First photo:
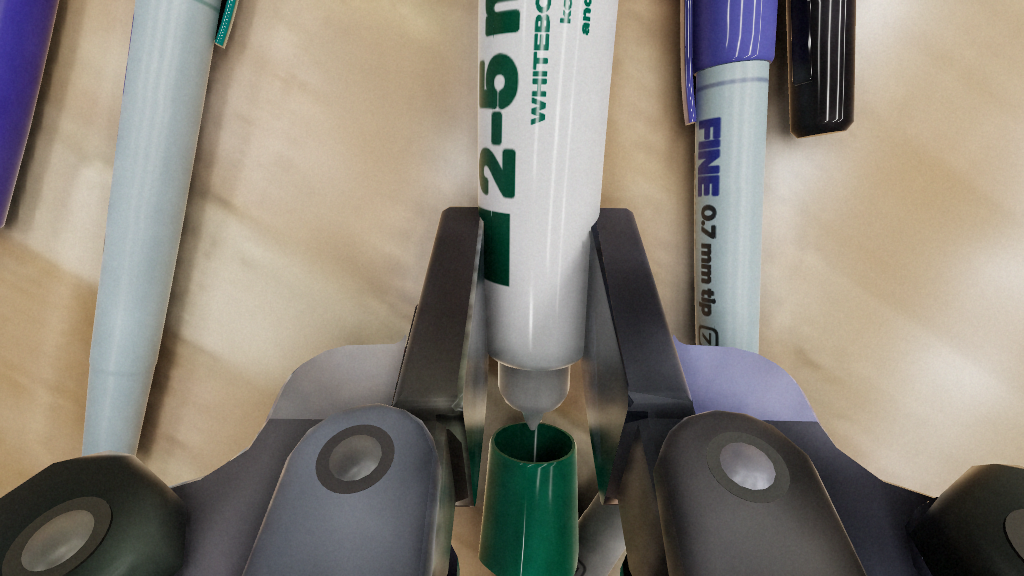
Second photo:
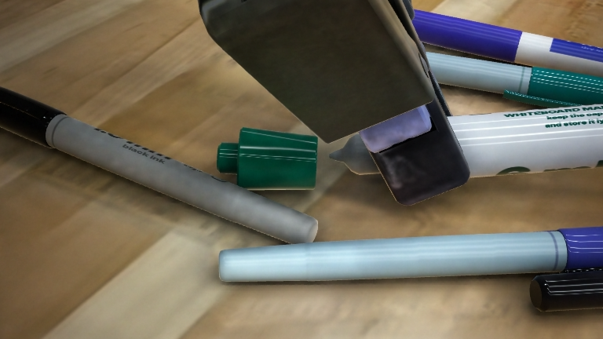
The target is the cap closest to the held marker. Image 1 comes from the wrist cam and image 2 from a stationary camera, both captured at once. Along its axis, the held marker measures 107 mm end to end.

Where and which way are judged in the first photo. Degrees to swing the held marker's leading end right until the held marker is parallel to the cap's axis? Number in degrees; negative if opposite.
0
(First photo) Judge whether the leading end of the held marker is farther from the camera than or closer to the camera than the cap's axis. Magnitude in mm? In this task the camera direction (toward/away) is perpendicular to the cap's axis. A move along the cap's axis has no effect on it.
Closer, 2 mm
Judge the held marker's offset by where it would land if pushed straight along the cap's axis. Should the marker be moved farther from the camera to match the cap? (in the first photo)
Yes
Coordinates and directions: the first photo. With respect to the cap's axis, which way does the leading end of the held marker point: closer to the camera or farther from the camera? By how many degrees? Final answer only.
Farther, 8 degrees
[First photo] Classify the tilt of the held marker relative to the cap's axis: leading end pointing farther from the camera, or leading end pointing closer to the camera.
Farther
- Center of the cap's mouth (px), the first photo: [533, 441]
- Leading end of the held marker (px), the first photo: [532, 428]
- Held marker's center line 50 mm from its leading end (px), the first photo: [546, 121]
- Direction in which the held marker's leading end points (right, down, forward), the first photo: [-0.03, 0.94, 0.33]
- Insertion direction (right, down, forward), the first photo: [-0.04, 0.98, 0.19]
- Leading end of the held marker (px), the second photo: [329, 156]
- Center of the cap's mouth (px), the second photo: [316, 162]
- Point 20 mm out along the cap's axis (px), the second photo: [385, 166]
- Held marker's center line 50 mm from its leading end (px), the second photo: [505, 142]
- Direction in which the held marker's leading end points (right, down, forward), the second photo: [-0.99, 0.08, 0.08]
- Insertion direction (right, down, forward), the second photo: [-1.00, -0.05, 0.00]
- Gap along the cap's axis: 4 mm
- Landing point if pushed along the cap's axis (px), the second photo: [316, 155]
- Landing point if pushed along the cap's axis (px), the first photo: [531, 447]
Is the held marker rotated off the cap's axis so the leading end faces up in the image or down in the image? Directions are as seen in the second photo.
Down
